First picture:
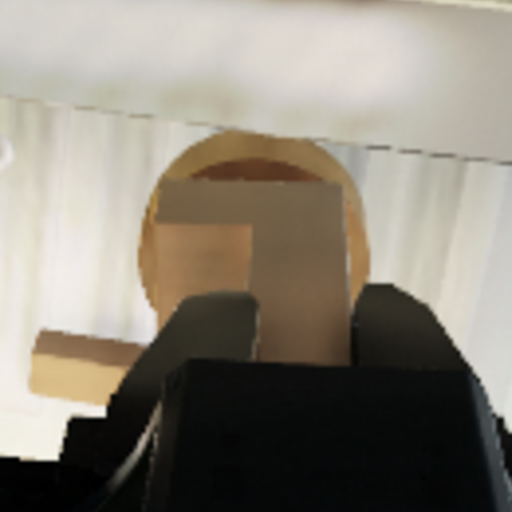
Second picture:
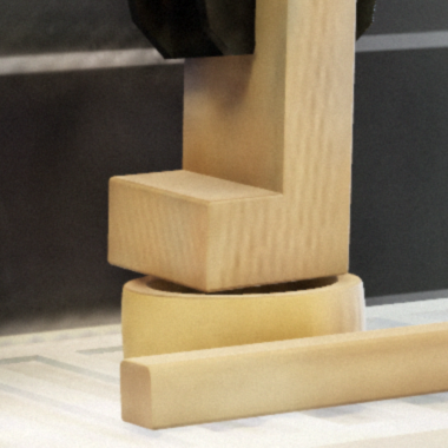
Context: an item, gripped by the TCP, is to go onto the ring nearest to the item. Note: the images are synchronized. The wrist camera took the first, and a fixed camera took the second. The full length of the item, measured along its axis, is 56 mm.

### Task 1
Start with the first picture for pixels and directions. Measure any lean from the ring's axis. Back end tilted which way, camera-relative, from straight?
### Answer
Away from the camera.
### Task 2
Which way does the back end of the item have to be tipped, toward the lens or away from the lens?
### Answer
Toward the lens
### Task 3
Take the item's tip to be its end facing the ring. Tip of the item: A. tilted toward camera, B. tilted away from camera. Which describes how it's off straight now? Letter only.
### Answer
A
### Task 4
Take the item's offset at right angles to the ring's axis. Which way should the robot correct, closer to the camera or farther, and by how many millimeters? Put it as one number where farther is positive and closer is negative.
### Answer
+3.5 mm
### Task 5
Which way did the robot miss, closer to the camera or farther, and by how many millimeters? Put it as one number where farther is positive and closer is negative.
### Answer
-3.5 mm
